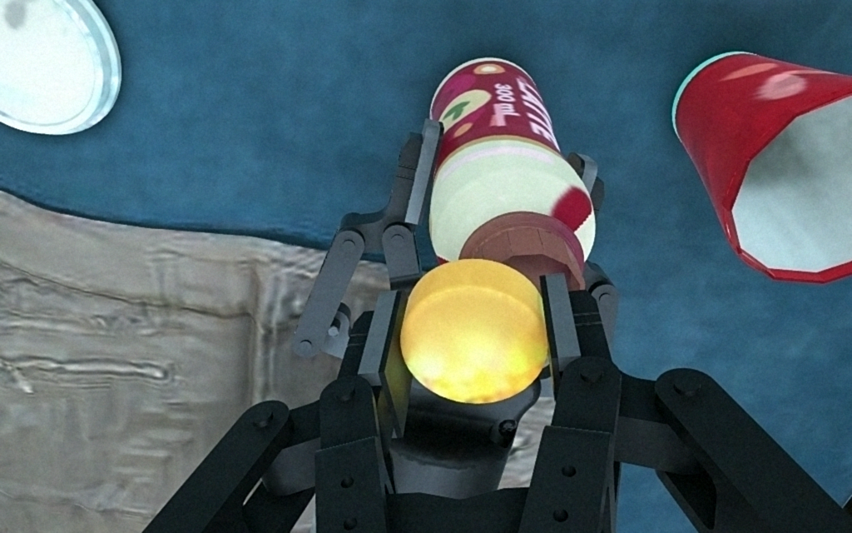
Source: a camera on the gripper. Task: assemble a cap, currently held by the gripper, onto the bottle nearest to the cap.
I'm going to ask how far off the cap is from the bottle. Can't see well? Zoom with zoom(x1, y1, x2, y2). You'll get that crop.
zoom(280, 150, 660, 530)
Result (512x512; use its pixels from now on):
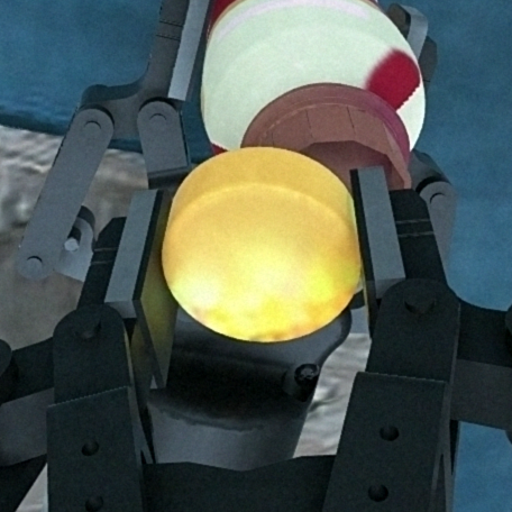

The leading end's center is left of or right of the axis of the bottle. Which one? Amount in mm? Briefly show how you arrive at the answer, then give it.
Leading end at (264,220), bottle at (333,202)
Gap along the axis ≈ 3.7 mm
Pushed straight on, it lands at (263,210)
Its miss has a component of 69.8 px left
Scale that way ≈ 4.76 px/mm
Offset = 69.8 / 4.76 = 14.7 mm
=> 14.7 mm left

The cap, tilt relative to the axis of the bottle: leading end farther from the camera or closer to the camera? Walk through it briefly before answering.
If it were straight, the cap would be seen about 36° from end-on
It's seen about 35° from end-on
Its back end leans 36 - 35 = 1° closer to the camera, so its leading end points farther from the camera
=> farther

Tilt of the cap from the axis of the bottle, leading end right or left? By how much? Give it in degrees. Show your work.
Leading end at (264,220)
10 mm back along its center line: (263,249)
If it were straight, that would be at (267,250)
The difference has a component of 3.6 px left
At about 5.04 px/mm, that's 3.6 / 5.04 = 0.7 mm
Its back end leans asin(0.7 / 10) = 4° that way, so its leading end points right
=> 4 deg right
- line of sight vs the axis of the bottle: 36 deg
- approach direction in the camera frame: [0.02, -0.53, 0.85]
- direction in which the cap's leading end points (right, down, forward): [0.09, -0.52, 0.85]
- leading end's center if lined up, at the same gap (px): (335,212)
